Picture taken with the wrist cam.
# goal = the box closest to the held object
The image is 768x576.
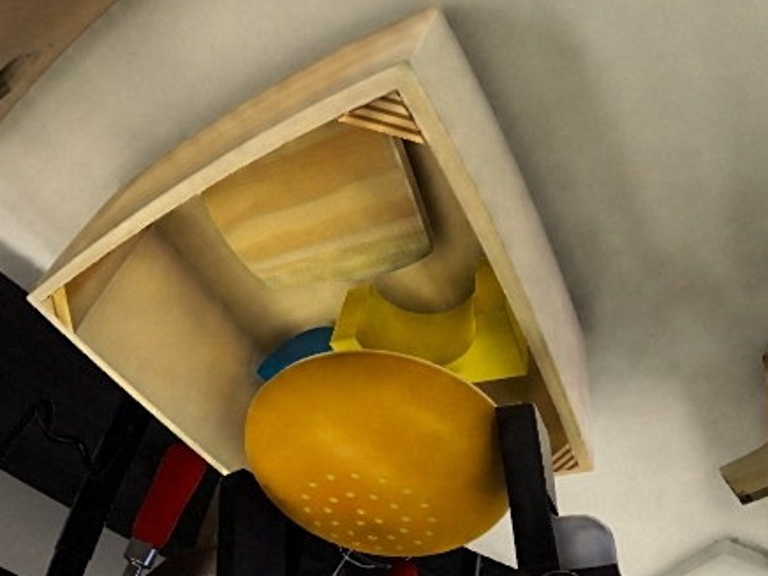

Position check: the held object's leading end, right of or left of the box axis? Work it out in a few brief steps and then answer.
Leading end at [383, 449], box at [308, 379]
Gap along the axis ≈ 18.6 mm
Pushed straight in, it lands at [394, 395]
Its miss has a component of 88.2 px right
Scale that way ≈ 3.58 px/mm
Offset = 88.2 / 3.58 = 24.6 mm
Answer: right
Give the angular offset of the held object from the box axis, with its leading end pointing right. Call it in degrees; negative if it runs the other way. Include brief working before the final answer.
Leading end at [383, 449]
20 mm back along its center line: [368, 513]
If it were straight, that would be at [370, 516]
The difference has a component of 3.1 px left
At about 4.16 px/mm, that's 3.1 / 4.16 = 0.7 mm
Its rear end leans asin(0.7 / 20) = 2° that way, so its leading end points right
Answer: 2
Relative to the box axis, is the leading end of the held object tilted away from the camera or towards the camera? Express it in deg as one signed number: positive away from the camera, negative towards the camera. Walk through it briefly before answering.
If it were straight, the held object would be seen about 56° from end-on
It's seen about 52° from end-on
Its rear end leans 56 - 52 = 4° towards the camera, so its leading end points away from the camera
Answer: 4
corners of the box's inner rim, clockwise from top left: [39, 302], [397, 88], [580, 466], [273, 509]
